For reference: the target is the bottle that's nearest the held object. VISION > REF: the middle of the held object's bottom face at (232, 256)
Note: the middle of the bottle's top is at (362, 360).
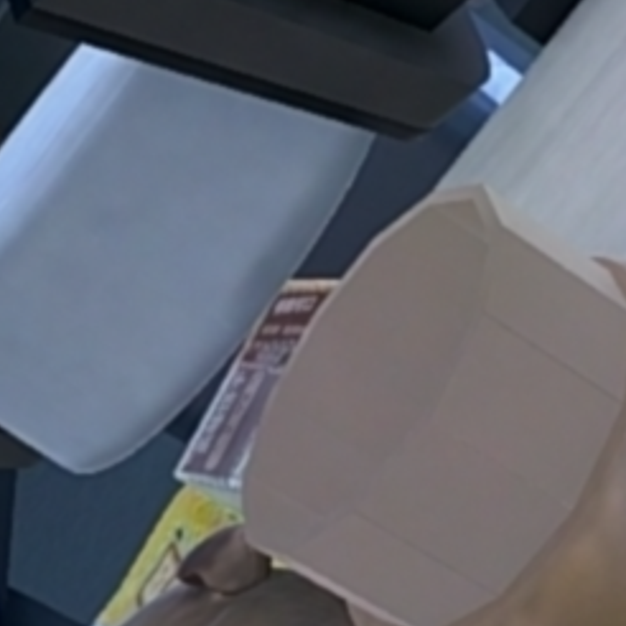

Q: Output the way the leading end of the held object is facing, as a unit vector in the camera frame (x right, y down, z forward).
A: [0.75, 0.59, 0.29]

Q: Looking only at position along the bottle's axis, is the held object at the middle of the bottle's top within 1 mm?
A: No

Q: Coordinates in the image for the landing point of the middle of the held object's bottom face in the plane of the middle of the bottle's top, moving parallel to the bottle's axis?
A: (377, 347)

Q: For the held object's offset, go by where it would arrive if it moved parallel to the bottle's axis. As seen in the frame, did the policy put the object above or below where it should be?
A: Above

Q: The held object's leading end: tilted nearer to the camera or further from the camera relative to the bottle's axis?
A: Nearer

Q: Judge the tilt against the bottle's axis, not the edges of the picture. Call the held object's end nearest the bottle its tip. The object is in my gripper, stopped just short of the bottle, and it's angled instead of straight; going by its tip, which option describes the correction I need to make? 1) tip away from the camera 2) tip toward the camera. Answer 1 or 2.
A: 1

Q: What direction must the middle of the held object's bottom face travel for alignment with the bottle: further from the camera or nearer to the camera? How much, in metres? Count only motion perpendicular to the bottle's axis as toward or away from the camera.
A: Further, 0.0011 m

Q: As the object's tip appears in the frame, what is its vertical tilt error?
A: Tip tilted down

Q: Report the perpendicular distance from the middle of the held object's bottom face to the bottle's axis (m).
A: 0.0018 m
